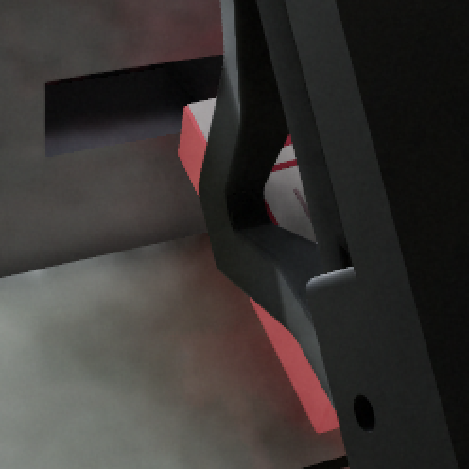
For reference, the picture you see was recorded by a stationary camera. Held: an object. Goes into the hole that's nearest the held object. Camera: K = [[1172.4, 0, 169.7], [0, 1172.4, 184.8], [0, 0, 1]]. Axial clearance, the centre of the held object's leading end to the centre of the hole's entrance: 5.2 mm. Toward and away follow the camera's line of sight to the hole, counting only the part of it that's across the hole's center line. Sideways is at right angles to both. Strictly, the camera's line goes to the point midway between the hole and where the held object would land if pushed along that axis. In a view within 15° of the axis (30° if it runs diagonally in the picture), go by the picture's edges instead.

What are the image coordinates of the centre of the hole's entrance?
(137,104)
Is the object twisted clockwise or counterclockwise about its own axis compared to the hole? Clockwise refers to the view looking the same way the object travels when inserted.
Counterclockwise
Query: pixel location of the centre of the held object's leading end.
(264,108)
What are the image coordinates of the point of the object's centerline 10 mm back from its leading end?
(290,153)
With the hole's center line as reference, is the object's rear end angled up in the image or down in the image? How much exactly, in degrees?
14 degrees down
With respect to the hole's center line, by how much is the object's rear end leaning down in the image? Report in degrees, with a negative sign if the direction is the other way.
14
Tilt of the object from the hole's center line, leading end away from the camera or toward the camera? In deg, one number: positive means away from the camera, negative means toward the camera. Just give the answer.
-14
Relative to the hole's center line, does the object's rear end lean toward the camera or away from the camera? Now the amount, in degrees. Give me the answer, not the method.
14 degrees away
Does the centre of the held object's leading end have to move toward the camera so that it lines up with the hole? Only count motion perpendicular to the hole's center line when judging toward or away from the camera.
Yes
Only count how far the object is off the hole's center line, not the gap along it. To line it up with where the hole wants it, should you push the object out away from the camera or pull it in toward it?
Pull in
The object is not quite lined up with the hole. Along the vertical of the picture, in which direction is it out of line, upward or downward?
Upward
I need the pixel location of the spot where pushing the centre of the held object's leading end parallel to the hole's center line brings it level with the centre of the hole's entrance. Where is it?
(249,95)
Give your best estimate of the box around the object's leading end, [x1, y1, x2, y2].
[176, 63, 353, 153]
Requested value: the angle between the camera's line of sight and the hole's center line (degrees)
36
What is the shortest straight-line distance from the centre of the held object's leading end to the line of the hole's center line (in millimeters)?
20.7
